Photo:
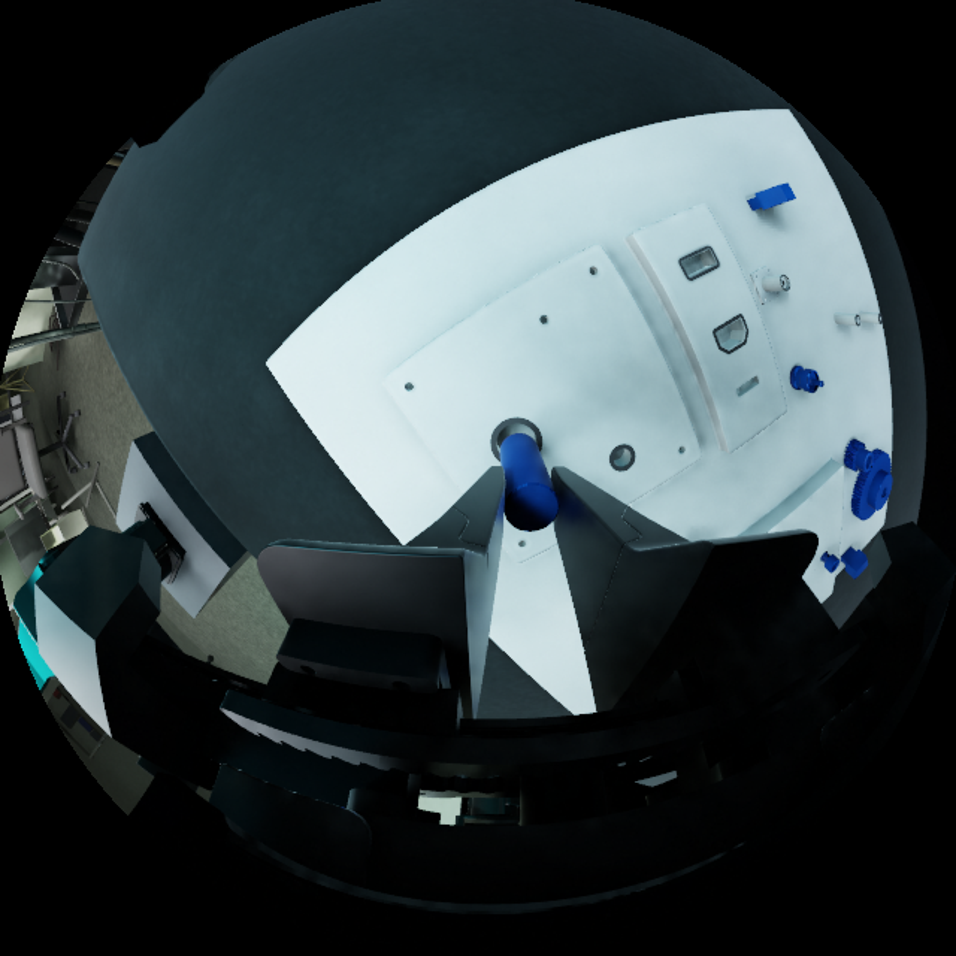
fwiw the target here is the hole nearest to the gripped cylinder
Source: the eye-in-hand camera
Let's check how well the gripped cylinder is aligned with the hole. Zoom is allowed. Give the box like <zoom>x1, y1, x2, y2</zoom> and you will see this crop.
<zoom>450, 400, 600, 550</zoom>
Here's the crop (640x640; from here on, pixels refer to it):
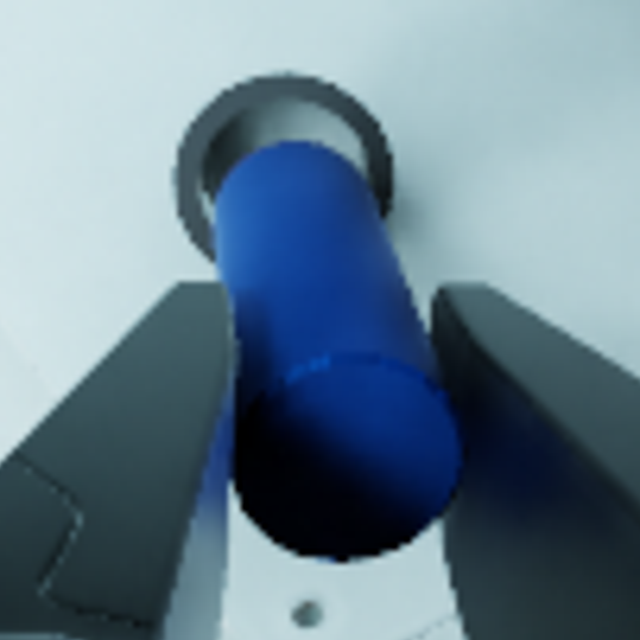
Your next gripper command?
Move the gripped cylinder 2.7 mm nearer to the camera. Then guide it straight in.
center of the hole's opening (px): (284, 182)
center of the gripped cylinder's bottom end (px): (294, 217)
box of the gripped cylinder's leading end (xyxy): [212, 138, 374, 293]
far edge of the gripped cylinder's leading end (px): (310, 292)
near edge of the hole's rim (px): (265, 100)
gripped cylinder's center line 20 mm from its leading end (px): (312, 296)
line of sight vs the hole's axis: 17°
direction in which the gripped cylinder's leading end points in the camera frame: [0.04, -0.41, 0.91]
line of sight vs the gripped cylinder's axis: 20°
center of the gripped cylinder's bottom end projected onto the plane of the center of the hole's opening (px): (291, 207)
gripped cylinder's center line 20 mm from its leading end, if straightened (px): (310, 290)
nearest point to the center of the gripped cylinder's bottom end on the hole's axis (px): (286, 192)
